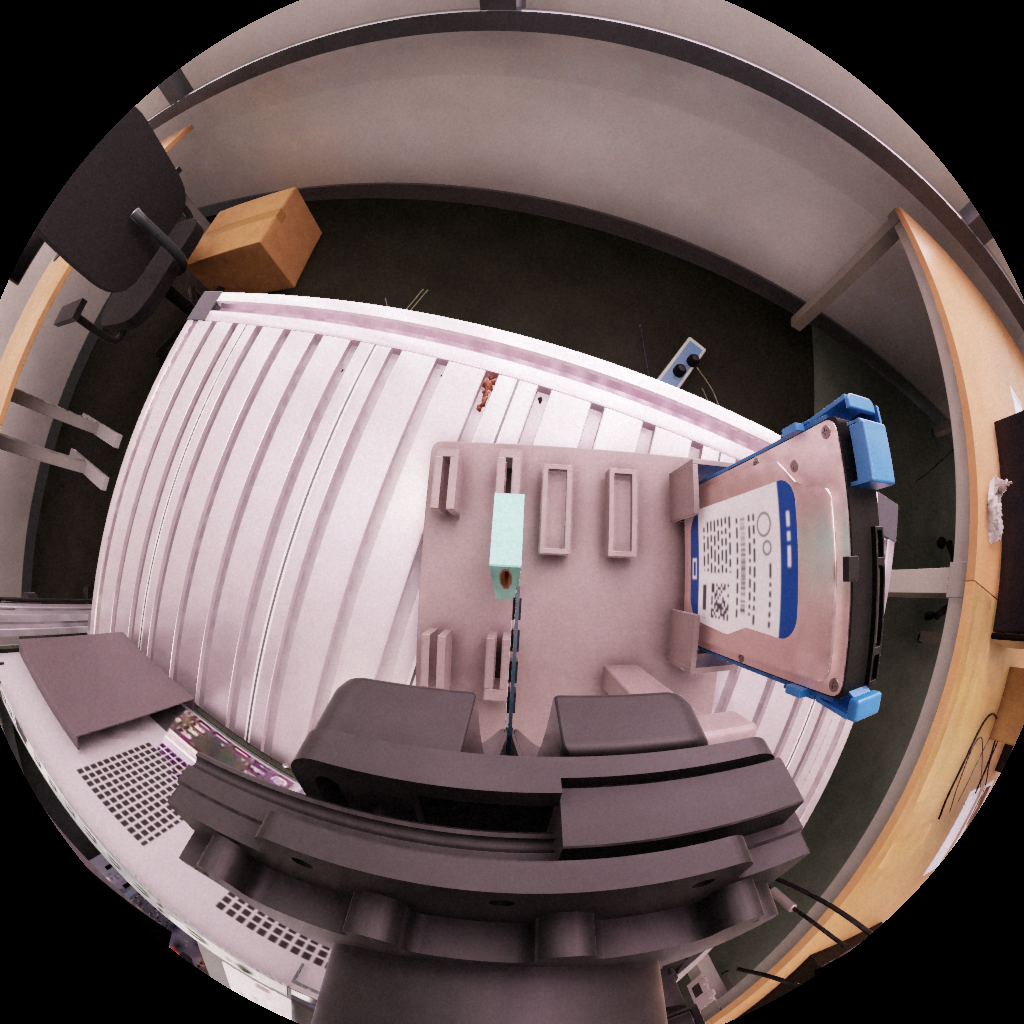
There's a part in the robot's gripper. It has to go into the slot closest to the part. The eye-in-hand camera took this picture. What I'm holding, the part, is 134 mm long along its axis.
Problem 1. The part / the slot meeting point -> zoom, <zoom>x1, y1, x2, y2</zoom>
<zoom>370, 520, 670, 820</zoom>
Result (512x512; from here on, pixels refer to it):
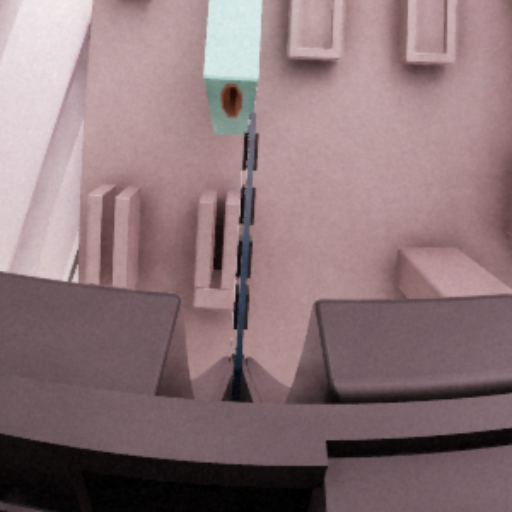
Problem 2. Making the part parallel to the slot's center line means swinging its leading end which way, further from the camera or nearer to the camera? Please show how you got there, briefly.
If it were straight, the part would be seen about 78° from end-on
It's seen about 87° from end-on
Its back end leans 87 - 78 = 9° further from the camera, so its leading end points nearer to the camera
Answer: Further
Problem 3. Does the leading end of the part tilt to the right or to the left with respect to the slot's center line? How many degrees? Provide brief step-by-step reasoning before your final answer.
Leading end at (252, 116)
50 mm back along its center line: (241, 313)
If it were straight, that would be at (241, 318)
The difference has a component of 0.6 px to the left
At about 4.14 px/mm, that's 0.6 / 4.14 = 0.1 mm
Its back end leans asin(0.1 / 50) = 0° that way
Answer: 0°
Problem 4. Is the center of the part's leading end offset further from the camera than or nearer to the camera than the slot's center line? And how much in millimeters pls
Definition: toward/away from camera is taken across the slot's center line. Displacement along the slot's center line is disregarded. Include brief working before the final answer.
Leading end at (252, 116), slot at (231, 102)
Gap along the axis ≈ 3.2 mm
Pushed straight in, it lands at (252, 104)
Its miss has a component of 0.5 px further from the camera
Scale that way ≈ 0.89 px/mm
Offset = 0.5 / 0.89 = 0.6 mm
Answer: Further, 0.6 mm
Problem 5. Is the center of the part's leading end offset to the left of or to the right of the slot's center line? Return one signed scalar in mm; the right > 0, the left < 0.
5.3
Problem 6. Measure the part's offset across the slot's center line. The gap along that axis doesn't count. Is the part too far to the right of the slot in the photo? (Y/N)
Y
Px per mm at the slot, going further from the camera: 0.9
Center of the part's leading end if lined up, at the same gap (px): (231, 115)
